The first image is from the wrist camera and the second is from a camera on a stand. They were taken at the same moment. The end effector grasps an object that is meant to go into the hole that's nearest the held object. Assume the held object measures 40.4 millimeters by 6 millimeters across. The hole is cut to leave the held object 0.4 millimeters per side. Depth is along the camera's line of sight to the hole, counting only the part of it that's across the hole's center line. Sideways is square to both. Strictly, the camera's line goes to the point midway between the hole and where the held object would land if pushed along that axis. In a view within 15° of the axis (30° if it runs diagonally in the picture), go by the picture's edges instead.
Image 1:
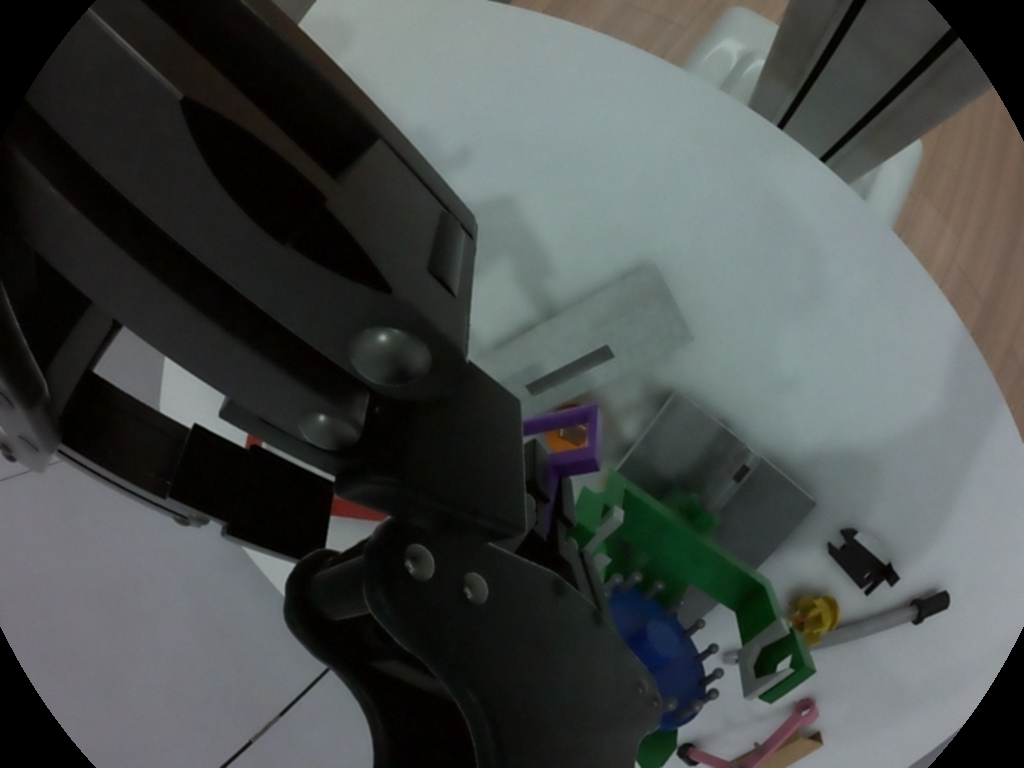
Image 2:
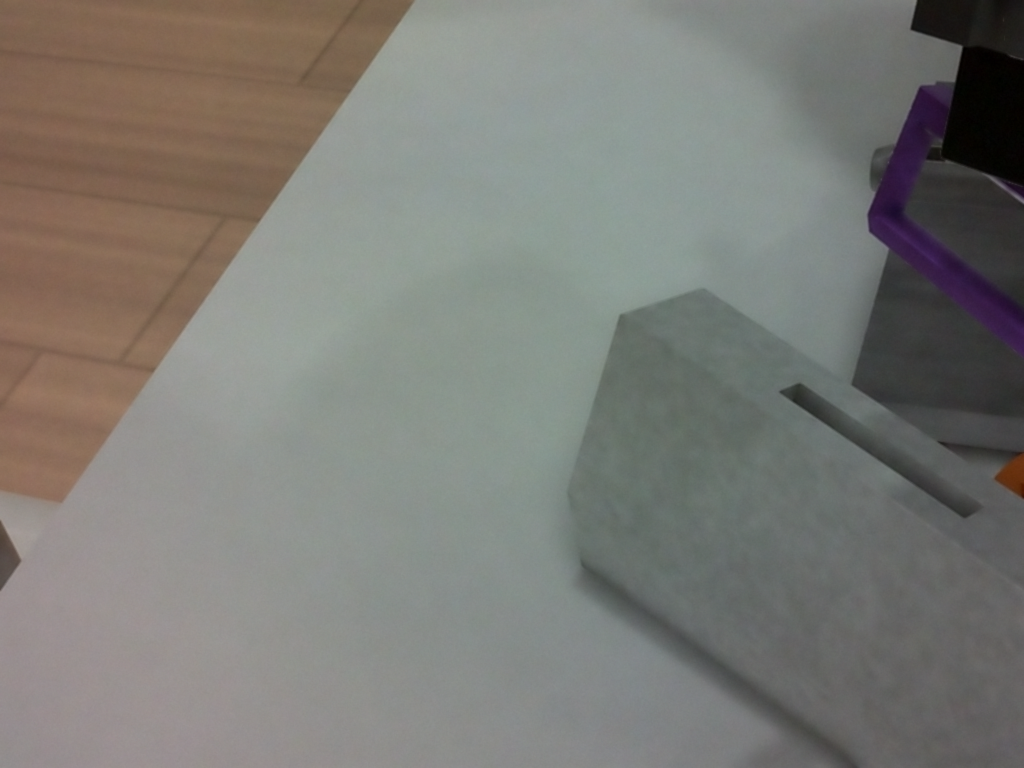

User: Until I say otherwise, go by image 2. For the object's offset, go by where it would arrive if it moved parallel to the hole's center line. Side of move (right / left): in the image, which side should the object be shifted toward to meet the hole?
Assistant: Left
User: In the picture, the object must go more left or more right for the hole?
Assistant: More left
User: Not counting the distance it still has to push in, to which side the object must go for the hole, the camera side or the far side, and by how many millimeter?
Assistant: To the far side, 6.1 mm.
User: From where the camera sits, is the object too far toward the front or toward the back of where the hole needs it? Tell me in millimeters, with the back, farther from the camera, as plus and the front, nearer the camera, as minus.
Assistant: -6.1 mm
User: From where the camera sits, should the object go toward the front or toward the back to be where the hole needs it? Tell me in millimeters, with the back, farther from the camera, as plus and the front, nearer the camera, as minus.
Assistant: +6.1 mm
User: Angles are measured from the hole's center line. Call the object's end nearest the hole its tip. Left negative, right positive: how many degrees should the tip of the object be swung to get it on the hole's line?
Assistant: 2°
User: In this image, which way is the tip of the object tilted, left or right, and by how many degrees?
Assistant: Left, 2 degrees
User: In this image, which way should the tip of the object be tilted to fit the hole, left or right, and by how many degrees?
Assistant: Right, 2 degrees
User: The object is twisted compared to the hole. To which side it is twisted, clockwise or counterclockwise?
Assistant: Clockwise
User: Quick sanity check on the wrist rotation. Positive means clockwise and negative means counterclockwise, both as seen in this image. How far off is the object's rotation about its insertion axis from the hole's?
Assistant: 12°
